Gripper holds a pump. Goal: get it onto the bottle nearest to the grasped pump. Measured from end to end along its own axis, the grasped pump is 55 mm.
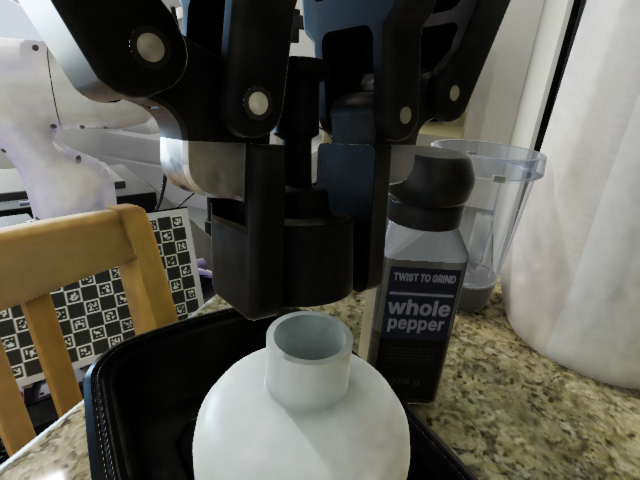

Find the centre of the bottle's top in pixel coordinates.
[309, 335]

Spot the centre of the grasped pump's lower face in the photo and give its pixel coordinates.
[299, 288]

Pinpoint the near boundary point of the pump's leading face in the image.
[296, 308]

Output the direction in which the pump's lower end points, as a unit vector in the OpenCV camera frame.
[0.00, 0.98, 0.21]

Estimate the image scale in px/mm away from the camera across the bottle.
2.2

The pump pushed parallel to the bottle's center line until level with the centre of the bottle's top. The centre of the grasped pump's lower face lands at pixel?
[297, 335]

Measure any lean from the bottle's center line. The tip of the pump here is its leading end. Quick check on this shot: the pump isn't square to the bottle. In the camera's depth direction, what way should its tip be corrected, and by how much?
Away from the camera, 11°

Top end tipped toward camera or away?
away

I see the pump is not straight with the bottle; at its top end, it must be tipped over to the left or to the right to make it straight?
It must be tipped to the right.

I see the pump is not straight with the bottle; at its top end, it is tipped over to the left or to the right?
It is tipped to the left.
